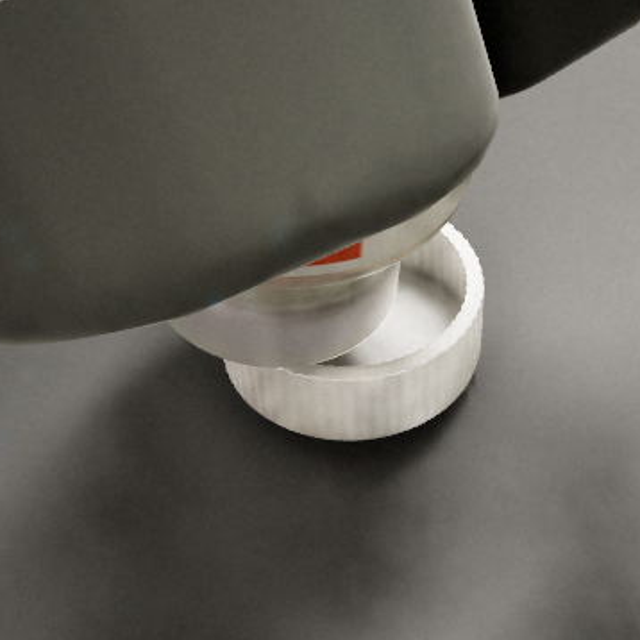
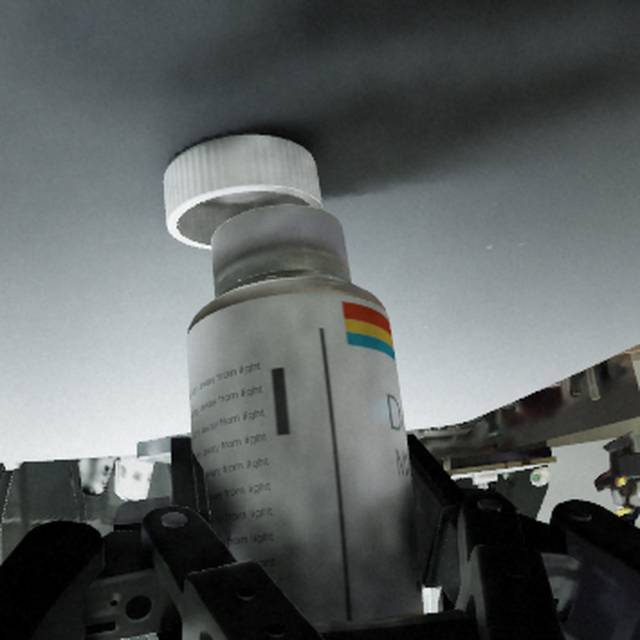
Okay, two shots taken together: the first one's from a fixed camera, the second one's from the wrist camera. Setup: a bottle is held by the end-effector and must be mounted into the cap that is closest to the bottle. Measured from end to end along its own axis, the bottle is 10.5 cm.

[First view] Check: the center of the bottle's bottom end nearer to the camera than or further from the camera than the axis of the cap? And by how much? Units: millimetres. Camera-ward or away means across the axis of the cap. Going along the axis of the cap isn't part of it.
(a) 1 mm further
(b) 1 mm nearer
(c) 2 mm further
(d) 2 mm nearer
b

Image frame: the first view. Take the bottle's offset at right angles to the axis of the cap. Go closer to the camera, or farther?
Farther.

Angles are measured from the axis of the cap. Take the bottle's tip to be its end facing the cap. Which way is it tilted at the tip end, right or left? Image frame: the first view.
left

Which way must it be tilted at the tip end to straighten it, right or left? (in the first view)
right

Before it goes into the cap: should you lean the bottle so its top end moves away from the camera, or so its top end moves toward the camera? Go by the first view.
away

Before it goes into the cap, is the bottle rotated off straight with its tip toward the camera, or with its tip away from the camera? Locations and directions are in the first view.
It's rotated with its tip away from the camera.

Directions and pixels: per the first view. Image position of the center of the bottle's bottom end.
(275, 271)

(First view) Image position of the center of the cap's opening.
(349, 278)

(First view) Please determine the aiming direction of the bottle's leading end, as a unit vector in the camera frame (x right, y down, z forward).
[-0.19, 0.58, 0.79]

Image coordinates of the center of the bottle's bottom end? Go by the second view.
(277, 240)

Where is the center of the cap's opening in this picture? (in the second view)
(245, 221)

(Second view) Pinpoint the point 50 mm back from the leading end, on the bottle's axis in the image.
(297, 427)

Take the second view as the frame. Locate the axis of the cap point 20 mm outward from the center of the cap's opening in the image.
(253, 296)

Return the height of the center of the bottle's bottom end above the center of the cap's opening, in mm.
3 mm

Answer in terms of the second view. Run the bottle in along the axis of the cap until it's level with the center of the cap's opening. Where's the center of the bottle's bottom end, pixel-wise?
(275, 228)

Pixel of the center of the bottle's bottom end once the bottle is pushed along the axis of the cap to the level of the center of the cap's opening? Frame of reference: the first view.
(278, 287)
